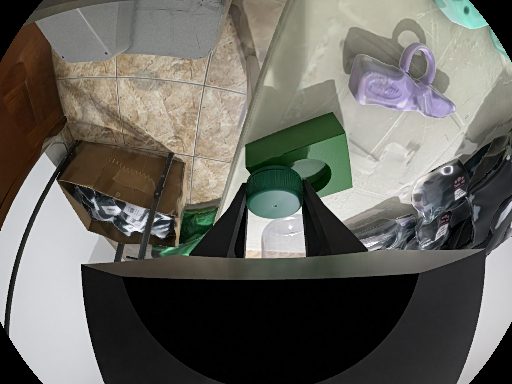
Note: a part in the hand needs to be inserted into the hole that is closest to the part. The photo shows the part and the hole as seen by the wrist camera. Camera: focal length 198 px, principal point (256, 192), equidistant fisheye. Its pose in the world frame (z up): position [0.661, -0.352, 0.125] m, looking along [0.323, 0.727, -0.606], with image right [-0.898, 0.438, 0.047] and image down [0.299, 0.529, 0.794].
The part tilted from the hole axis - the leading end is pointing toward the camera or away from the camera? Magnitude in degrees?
1.1° away

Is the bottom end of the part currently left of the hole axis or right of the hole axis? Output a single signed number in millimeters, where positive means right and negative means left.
-23.7

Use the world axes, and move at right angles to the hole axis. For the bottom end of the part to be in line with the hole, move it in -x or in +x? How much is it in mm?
22.5 mm -x

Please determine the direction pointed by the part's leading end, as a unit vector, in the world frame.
[-0.06, 0.03, -1.00]

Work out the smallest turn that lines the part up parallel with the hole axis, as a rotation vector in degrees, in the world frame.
[-2, -3, 0]

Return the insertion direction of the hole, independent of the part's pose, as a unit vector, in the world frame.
[0.00, 0.00, -1.00]
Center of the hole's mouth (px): (304, 179)
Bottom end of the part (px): (274, 185)
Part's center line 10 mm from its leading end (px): (274, 195)
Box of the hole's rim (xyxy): [275, 158, 331, 196]
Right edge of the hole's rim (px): (331, 174)
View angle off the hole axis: 51.4°
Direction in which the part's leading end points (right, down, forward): [0.02, -0.79, 0.61]
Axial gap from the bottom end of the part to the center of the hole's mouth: 2.6 mm
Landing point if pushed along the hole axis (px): (273, 182)
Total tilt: 3.7°
